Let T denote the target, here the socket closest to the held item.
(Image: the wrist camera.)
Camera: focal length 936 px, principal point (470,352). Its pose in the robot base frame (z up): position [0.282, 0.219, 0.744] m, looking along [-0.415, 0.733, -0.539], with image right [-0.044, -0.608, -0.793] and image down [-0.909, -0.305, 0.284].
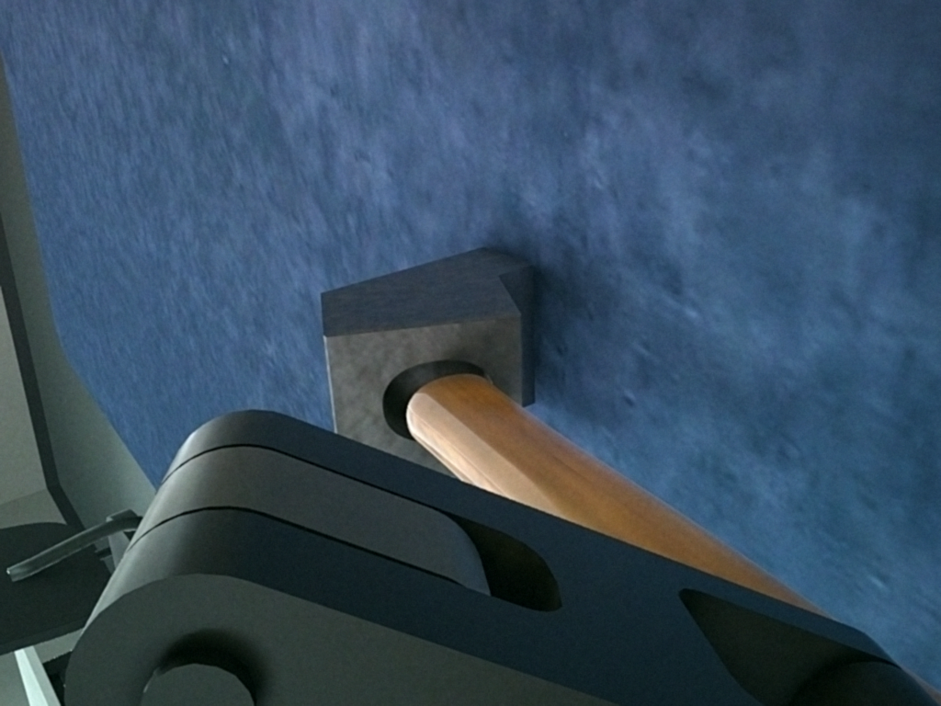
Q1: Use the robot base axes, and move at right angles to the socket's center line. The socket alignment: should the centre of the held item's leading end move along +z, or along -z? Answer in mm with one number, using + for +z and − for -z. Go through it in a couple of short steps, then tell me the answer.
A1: Move right ≈ -2.6 mm, along [0.22, -0.45, -0.86]
Move farther from the camera ≈ -0.6 mm, along [-0.98, -0.10, -0.19]
z: -2.6 × -0.86 + -0.6 × -0.19 = 2.4 mm
Answer: +2.4

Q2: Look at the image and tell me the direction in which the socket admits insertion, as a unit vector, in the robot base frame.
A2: [0.00, 0.89, -0.46]

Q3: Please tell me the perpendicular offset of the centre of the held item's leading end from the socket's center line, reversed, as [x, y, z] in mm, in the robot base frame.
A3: [0.0, 1.2, 2.4]

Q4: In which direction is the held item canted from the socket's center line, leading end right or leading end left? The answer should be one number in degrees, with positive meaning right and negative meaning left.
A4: -13

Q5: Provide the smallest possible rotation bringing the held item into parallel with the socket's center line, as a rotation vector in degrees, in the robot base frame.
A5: [-11, -5, -9]

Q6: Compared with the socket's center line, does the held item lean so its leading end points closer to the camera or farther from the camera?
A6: Farther

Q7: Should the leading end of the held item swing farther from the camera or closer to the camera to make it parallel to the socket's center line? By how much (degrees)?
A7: 7 deg closer

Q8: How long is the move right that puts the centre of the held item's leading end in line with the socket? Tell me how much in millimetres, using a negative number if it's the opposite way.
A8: -2.6
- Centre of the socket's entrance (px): (438,401)
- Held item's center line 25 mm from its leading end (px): (482,435)
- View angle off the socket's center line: 28 deg
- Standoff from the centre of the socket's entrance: 5.3 mm
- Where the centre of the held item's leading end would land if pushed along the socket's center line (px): (448,400)
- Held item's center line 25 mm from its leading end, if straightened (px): (465,453)
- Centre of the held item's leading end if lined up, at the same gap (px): (441,409)
